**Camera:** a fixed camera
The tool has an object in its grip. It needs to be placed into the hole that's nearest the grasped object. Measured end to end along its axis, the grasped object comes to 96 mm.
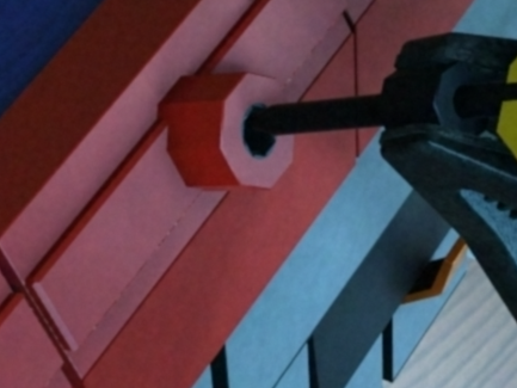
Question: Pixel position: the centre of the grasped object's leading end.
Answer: (254, 122)

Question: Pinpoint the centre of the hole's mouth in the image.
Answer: (259, 131)

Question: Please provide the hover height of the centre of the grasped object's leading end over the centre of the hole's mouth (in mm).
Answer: 2.3 mm

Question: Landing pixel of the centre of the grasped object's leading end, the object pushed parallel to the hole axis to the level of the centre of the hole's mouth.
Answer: (245, 122)

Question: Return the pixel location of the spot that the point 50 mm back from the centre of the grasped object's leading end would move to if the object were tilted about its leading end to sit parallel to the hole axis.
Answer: (471, 111)

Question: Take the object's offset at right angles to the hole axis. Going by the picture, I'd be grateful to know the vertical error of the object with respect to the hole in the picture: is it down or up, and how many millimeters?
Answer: Up, 1.8 mm

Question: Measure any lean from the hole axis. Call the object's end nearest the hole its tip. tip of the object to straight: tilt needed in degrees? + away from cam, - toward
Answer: -8°

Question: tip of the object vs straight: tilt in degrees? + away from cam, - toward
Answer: +8°

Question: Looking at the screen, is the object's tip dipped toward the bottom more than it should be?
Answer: Yes

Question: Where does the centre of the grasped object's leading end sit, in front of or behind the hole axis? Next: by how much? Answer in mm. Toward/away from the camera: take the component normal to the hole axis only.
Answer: in front, 4.1 mm

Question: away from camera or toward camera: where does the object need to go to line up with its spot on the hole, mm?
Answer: away from camera, 4.1 mm
